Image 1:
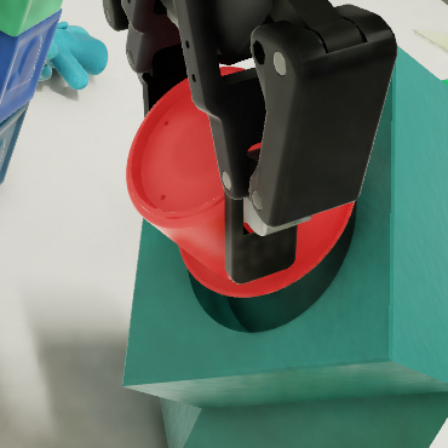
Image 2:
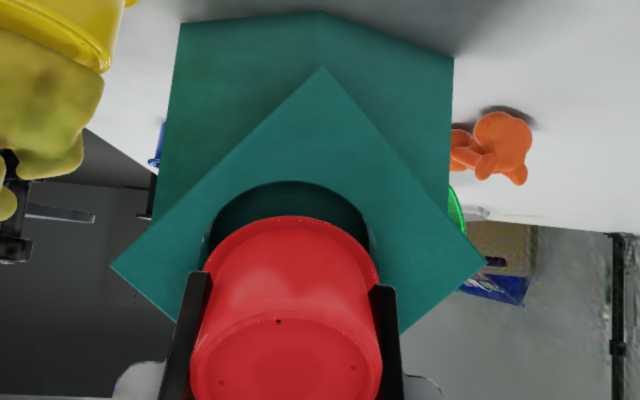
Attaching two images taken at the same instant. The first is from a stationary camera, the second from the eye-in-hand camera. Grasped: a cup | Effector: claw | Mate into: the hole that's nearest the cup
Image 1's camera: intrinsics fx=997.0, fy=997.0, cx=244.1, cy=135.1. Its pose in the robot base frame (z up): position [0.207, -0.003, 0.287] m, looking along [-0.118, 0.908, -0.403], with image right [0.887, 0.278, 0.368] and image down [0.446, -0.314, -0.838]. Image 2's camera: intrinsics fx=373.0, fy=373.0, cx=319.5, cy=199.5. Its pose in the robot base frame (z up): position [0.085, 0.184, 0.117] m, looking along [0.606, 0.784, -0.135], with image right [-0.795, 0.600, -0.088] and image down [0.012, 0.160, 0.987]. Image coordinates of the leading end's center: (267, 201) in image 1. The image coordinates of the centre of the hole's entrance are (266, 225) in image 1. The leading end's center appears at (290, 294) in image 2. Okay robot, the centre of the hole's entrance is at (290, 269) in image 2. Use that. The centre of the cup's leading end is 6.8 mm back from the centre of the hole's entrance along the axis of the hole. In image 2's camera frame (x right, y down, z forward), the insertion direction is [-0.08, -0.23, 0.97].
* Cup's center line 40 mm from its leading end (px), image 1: (201, 146)
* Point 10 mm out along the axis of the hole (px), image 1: (248, 216)
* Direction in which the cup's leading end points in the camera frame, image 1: [0.53, 0.48, 0.70]
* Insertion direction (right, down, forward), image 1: [0.63, 0.37, 0.68]
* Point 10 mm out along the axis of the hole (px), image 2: (290, 280)
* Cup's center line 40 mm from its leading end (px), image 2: (287, 375)
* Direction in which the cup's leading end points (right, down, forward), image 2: [-0.05, -0.37, 0.93]
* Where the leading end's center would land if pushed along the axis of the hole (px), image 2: (290, 286)
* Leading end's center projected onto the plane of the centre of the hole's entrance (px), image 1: (279, 207)

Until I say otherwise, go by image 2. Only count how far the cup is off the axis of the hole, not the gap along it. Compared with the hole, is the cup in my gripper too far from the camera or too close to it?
It's too far from the camera.

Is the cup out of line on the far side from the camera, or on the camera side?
On the far side from the camera, 7.7 mm.

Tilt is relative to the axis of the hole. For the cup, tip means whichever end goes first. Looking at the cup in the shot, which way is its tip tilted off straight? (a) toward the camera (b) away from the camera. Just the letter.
a

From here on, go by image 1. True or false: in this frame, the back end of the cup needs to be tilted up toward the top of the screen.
False

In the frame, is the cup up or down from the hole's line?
It's up from the line in the frame.

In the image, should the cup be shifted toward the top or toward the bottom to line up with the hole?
Toward the bottom
